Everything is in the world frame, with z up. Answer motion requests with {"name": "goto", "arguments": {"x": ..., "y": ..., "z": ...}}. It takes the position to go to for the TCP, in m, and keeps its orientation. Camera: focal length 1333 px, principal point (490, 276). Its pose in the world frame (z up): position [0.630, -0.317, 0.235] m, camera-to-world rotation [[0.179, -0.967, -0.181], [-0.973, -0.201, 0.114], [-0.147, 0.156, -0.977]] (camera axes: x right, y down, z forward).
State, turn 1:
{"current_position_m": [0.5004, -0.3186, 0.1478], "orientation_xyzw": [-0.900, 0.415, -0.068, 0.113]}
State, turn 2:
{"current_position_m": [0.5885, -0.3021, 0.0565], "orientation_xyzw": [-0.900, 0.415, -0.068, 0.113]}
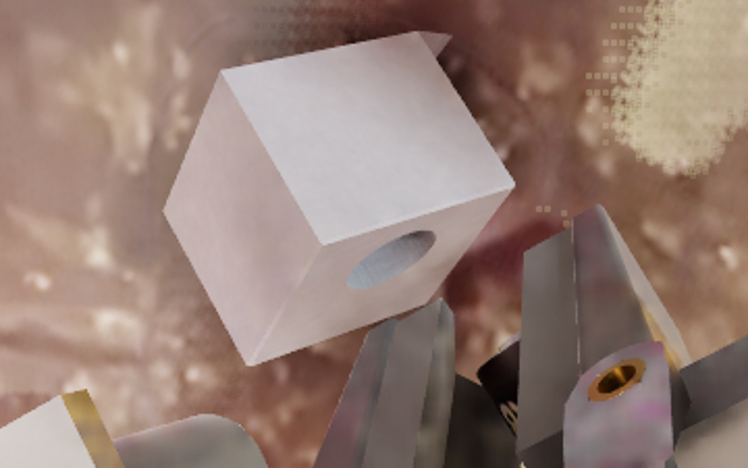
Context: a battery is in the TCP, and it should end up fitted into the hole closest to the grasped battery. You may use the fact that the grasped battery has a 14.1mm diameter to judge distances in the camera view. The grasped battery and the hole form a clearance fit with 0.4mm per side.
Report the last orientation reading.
[-0.900, 0.415, -0.068, 0.113]
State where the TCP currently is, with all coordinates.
[0.5885, -0.3021, 0.0565]
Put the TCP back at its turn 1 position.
{"name": "goto", "arguments": {"x": 0.5004, "y": -0.3186, "z": 0.1478}}
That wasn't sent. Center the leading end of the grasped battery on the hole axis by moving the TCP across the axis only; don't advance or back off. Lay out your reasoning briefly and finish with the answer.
Now at [0.5885, -0.3021, 0.0565]
Move by [-0.0079, 0.0062, -0.0026]
x: 0.5885 - 0.0079 = 0.5806
y: -0.3021 + 0.0062 = -0.2959
z: 0.0565 - 0.0026 = 0.0539
Final answer: {"name": "goto", "arguments": {"x": 0.5806, "y": -0.2959, "z": 0.0539}}
